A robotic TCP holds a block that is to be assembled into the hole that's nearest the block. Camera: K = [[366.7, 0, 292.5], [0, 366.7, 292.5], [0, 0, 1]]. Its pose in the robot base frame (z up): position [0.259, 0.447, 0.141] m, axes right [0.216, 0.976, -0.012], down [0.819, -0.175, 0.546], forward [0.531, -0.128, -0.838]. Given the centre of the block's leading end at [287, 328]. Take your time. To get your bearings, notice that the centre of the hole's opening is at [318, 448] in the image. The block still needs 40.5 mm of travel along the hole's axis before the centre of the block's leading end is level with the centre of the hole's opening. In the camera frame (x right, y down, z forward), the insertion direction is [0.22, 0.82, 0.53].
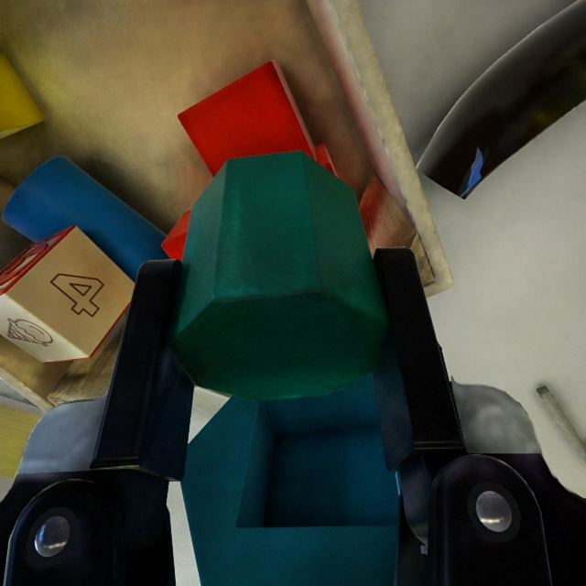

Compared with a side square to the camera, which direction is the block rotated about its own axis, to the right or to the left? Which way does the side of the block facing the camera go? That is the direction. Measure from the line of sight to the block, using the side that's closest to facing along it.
left
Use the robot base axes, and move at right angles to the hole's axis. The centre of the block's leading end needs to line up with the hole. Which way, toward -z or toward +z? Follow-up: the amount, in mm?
+z, 8 mm
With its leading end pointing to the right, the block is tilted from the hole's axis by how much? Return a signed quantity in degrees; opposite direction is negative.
-2.9
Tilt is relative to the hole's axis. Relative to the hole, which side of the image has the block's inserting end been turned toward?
Left
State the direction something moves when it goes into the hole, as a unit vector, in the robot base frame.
[1.00, 0.00, 0.00]
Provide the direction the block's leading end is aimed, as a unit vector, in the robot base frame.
[0.94, -0.12, -0.31]
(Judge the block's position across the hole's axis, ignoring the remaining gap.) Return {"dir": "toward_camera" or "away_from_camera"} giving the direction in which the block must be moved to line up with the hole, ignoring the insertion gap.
{"dir": "toward_camera"}
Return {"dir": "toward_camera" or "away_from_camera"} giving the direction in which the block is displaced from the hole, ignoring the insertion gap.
{"dir": "away_from_camera"}
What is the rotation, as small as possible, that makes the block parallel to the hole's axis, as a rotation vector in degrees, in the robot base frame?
[0, -18, 7]
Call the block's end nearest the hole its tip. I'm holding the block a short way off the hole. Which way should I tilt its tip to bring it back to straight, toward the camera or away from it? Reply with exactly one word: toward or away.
toward
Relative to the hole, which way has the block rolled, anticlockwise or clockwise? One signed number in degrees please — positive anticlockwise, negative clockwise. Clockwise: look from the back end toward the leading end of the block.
+5.0
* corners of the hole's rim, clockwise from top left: [260, 397], [383, 387], [405, 525], [235, 528]
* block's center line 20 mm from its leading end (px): [278, 279]
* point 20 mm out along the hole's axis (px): [305, 405]
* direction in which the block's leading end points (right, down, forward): [0.09, 0.62, 0.78]
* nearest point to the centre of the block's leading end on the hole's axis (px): [288, 350]
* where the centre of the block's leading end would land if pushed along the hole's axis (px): [316, 425]
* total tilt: 19.4°
